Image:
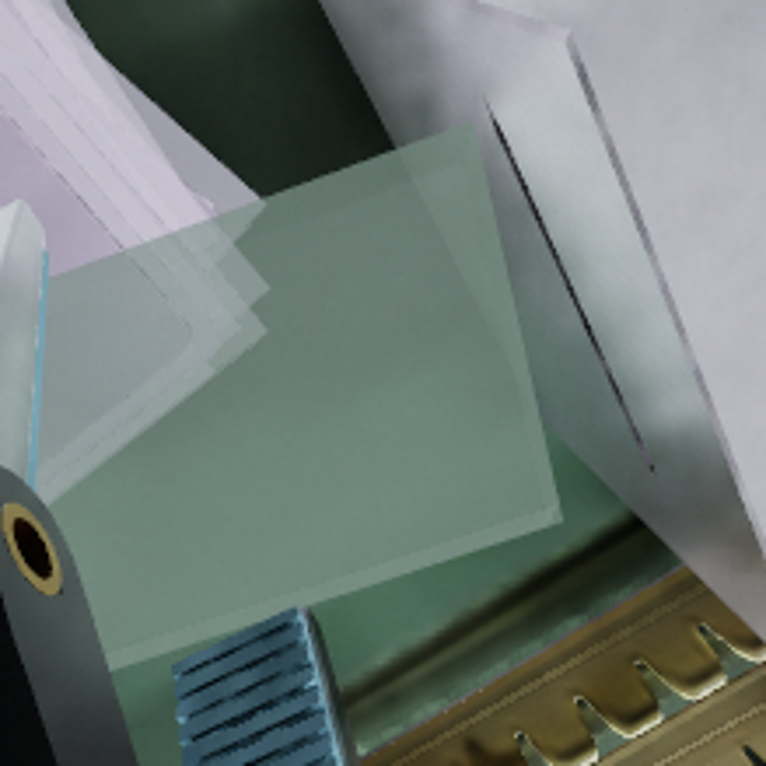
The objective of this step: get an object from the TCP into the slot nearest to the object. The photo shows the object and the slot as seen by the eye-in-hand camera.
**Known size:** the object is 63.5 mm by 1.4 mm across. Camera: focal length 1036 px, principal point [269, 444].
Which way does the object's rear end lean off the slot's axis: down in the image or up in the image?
Up
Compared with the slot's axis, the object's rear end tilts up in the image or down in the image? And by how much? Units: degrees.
15° up
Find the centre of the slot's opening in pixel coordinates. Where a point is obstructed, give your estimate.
[581, 314]
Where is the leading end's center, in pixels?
[524, 346]
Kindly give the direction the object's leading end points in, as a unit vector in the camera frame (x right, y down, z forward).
[0.94, -0.33, -0.09]
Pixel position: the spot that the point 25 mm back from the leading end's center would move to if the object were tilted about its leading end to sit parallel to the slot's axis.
[366, 451]
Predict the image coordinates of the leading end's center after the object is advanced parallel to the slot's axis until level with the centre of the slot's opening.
[570, 315]
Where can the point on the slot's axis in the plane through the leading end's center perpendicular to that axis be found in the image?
[533, 346]
